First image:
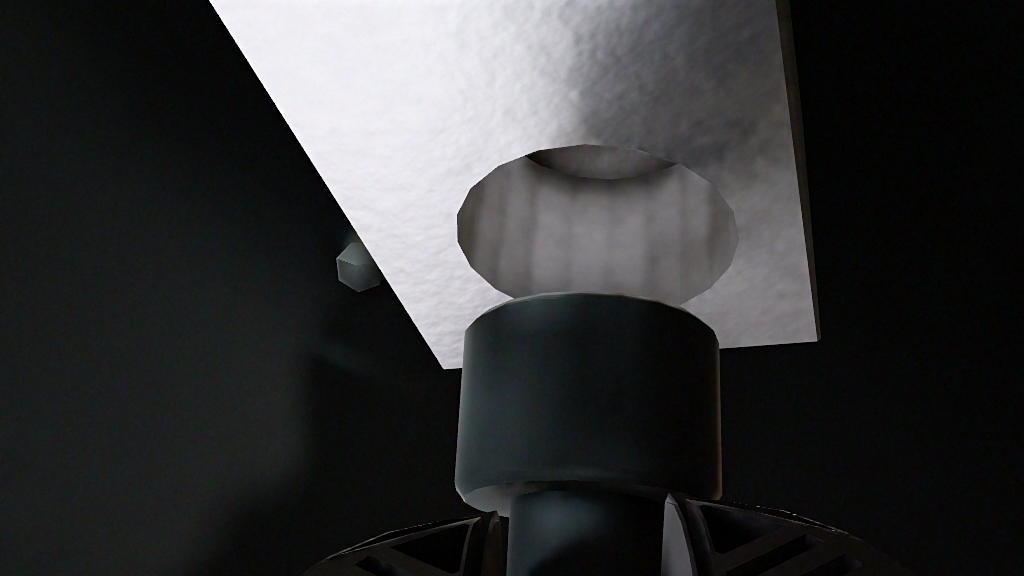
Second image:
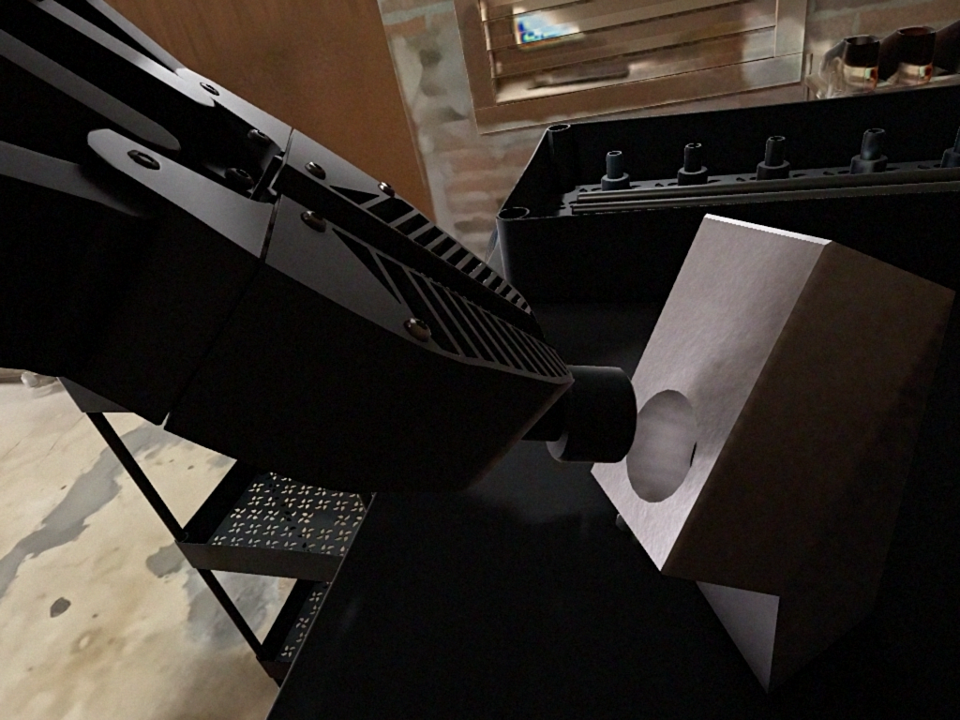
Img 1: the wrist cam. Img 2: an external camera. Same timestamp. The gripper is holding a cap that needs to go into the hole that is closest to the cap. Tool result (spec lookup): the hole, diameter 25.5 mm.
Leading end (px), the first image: [590, 331]
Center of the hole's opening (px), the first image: [595, 240]
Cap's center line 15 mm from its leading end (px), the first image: [586, 518]
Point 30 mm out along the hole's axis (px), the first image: [576, 553]
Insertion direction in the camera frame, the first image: [0.09, -0.81, 0.57]
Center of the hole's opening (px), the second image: [658, 445]
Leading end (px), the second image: [618, 414]
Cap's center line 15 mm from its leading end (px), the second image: [551, 412]
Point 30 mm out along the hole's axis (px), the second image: [538, 413]
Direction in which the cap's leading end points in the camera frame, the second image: [0.98, 0.04, 0.18]
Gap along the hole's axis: 13 mm
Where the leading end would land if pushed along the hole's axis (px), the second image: [670, 428]
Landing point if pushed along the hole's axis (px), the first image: [598, 205]

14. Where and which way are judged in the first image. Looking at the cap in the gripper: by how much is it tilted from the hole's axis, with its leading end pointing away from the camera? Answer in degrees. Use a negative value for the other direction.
-14

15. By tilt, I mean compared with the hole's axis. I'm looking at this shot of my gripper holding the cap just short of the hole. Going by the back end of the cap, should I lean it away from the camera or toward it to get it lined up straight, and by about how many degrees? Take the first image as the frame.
Toward the camera, 14°

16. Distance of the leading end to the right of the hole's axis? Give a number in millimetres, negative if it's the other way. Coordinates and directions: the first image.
0

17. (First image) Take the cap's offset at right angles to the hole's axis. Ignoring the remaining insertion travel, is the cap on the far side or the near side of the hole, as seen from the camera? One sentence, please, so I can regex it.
It is on the near side.

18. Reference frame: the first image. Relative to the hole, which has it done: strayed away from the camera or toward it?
toward

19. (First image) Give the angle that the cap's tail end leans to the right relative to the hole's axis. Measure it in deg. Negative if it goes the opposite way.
2

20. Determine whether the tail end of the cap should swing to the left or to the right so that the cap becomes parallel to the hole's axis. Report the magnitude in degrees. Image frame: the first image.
Left, 2°

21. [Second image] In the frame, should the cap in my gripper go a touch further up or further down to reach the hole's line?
down

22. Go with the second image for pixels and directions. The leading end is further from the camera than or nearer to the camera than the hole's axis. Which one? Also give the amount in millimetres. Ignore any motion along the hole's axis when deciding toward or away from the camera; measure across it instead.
Nearer, 3 mm
